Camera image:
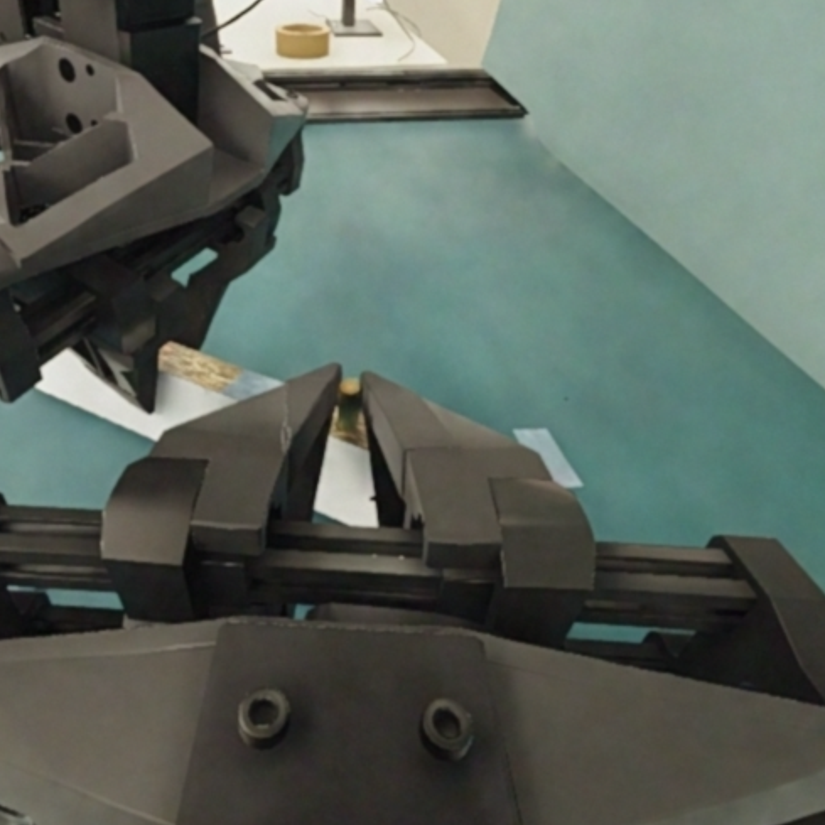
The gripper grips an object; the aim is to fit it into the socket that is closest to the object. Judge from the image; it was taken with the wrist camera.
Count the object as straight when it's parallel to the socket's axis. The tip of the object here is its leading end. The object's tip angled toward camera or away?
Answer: away
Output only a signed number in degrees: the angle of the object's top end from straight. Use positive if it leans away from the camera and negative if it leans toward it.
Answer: -11
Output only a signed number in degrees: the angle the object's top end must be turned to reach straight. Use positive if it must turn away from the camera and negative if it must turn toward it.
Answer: 11
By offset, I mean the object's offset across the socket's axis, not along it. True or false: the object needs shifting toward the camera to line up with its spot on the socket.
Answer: False
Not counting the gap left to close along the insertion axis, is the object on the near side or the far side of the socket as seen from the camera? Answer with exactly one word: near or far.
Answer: near
